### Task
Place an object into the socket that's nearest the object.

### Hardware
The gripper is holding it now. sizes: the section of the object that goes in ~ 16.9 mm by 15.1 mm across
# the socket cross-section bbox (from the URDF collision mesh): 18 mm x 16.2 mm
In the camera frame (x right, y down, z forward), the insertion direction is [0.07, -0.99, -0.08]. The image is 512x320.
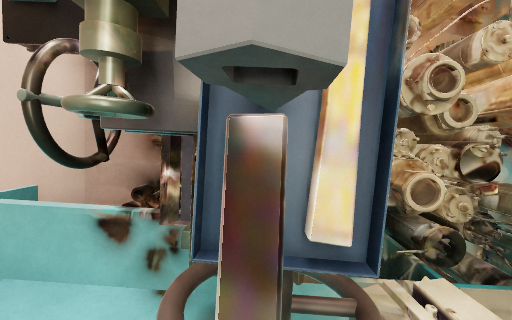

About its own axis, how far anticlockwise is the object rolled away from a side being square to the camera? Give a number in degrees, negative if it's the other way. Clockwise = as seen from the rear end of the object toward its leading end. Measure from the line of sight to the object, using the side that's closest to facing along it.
7

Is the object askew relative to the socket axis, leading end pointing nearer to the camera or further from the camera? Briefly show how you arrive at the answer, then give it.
Leading end at [259, 118]
50 mm back along its center line: [250, 292]
If it were straight, that would be at [248, 279]
The difference has a component of 14.3 px nearer to the camera
At about 1.99 px/mm, that's 14.3 / 1.99 = 7.2 mm
Its rear end leans asin(7.2 / 50) = 8° that way, so its leading end points further from the camera
=> Further

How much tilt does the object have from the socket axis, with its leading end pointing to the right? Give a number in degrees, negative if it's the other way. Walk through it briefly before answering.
Leading end at [259, 118]
50 mm back along its center line: [250, 292]
If it were straight, that would be at [248, 279]
The difference has a component of 2.8 px to the right
At about 3.35 px/mm, that's 2.8 / 3.35 = 0.8 mm
Its rear end leans asin(0.8 / 50) = 1° that way, so its leading end points to the left
=> -1

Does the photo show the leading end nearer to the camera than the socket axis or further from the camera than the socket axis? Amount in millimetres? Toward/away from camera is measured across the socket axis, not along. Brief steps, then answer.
Leading end at [259, 118], socket at [262, 76]
Gap along the axis ≈ 9.8 mm
Pushed straight in, it lands at [262, 85]
Its miss has a component of 8.1 px further from the camera
Scale that way ≈ 0.89 px/mm
Offset = 8.1 / 0.89 = 9.1 mm
=> Further, 9.1 mm

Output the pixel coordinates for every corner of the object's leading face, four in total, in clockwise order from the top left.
[225, 111], [288, 112], [288, 124], [237, 123]

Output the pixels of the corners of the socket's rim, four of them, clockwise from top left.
[219, 65], [299, 68], [295, 85], [233, 83]

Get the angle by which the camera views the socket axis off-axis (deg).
76 degrees

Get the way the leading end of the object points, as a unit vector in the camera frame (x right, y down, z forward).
[0.05, -1.00, 0.07]

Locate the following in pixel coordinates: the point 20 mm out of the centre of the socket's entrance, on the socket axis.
[256, 154]

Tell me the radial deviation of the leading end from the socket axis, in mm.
9.1 mm
